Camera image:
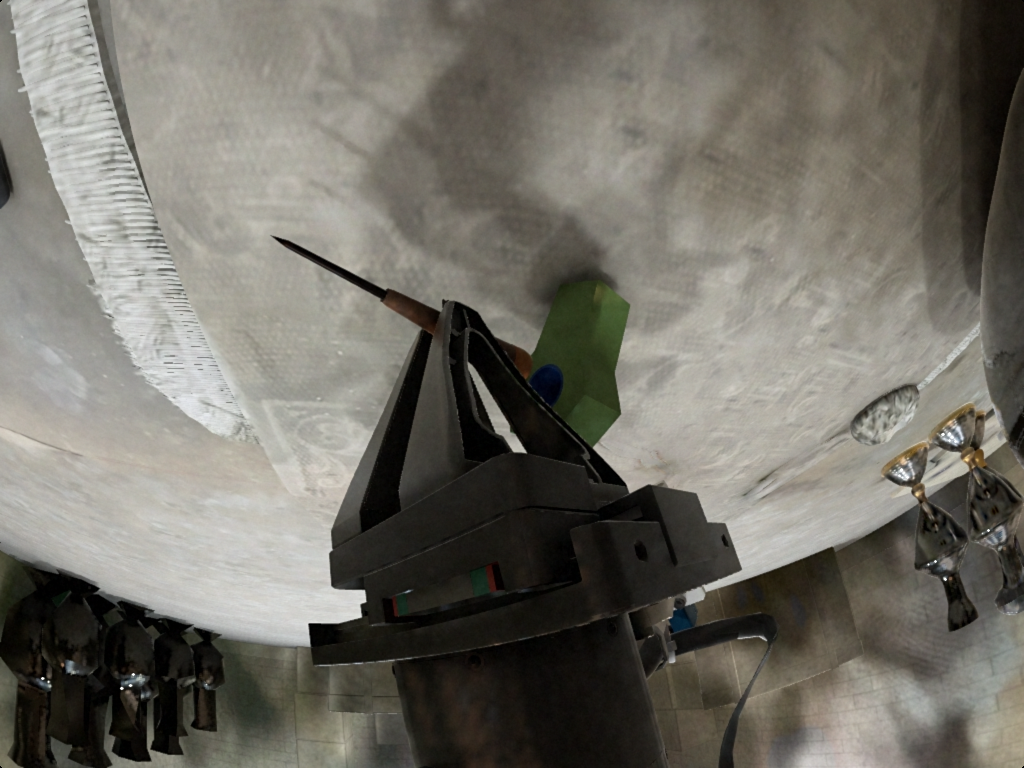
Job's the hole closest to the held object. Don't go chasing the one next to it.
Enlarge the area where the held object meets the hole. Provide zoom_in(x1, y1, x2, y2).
zoom_in(490, 320, 590, 420)
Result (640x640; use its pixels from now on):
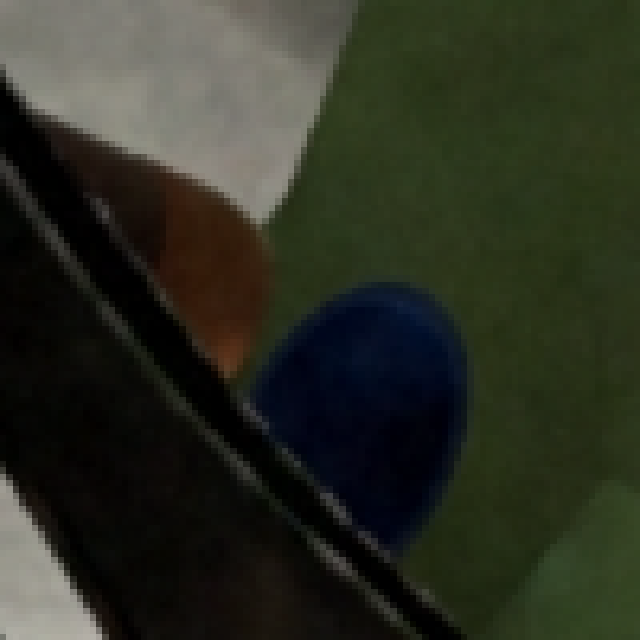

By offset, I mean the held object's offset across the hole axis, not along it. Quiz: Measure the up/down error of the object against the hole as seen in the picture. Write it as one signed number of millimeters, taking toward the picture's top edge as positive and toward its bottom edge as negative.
+3.2 mm

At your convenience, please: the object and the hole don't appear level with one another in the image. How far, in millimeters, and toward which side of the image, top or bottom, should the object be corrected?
Toward the bottom, 3.2 mm

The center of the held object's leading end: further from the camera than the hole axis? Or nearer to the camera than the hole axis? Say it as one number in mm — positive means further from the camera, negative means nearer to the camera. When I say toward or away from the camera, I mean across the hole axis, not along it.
3.7

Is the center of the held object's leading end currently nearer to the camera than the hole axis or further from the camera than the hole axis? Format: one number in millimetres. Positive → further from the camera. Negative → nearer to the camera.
3.7
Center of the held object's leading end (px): [213, 319]
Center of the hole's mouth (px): [340, 442]
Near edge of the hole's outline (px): [430, 488]
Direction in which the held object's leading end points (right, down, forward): [0.69, 0.35, 0.63]
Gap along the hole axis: 9.9 mm
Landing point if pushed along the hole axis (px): [329, 378]
